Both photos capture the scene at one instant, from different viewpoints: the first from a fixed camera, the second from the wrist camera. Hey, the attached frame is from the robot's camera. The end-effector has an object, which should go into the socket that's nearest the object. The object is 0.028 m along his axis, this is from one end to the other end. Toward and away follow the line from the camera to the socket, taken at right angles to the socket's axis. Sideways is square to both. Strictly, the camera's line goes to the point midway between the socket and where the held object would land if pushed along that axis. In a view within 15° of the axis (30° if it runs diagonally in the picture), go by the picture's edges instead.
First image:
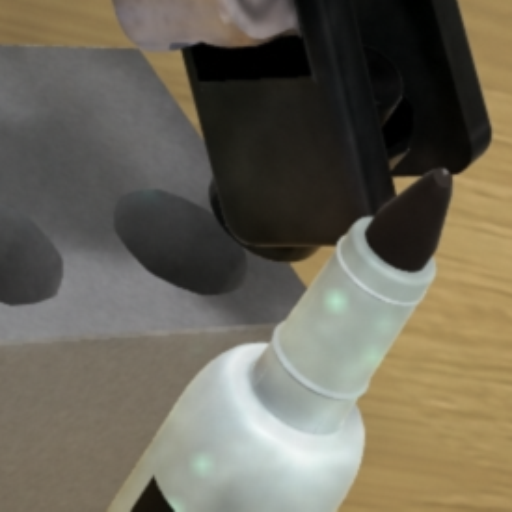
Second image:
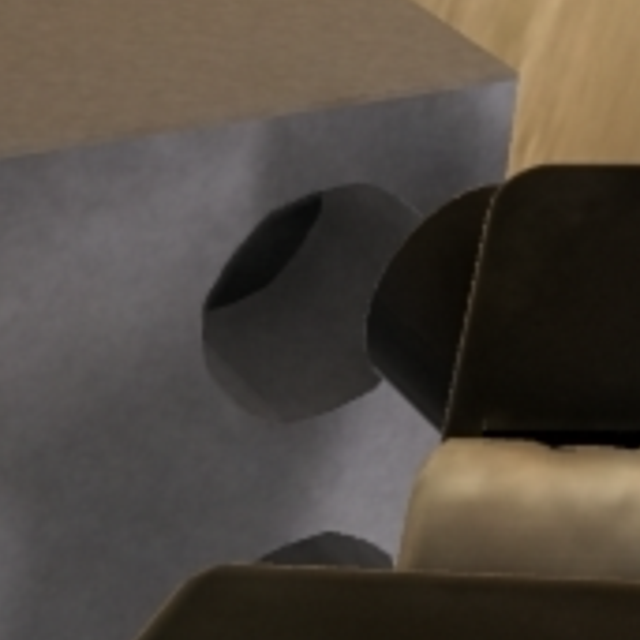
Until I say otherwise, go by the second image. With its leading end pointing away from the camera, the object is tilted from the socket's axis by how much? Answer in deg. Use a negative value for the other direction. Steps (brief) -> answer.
If it were straight, the object would be seen about 45° from end-on
It's seen about 56° from end-on
Its tail end leans 56 - 45 = 11° away from the camera, so its leading end points toward the camera
=> -11
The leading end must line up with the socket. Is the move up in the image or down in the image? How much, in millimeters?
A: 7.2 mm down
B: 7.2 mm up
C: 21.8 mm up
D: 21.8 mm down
A
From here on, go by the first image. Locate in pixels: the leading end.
(265, 211)
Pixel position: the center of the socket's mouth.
(181, 241)
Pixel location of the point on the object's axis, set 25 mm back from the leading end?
(357, 87)
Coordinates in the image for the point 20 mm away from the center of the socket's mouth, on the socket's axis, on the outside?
(253, 126)
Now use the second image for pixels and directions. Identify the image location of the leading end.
(456, 283)
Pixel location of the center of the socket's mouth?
(323, 305)
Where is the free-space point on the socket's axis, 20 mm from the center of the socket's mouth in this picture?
(477, 446)
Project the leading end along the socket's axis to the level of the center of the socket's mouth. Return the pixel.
(384, 224)
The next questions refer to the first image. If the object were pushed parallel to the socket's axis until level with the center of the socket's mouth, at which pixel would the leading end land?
(231, 264)
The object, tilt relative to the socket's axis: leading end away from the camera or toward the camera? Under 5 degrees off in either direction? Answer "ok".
away
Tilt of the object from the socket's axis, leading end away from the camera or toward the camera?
away
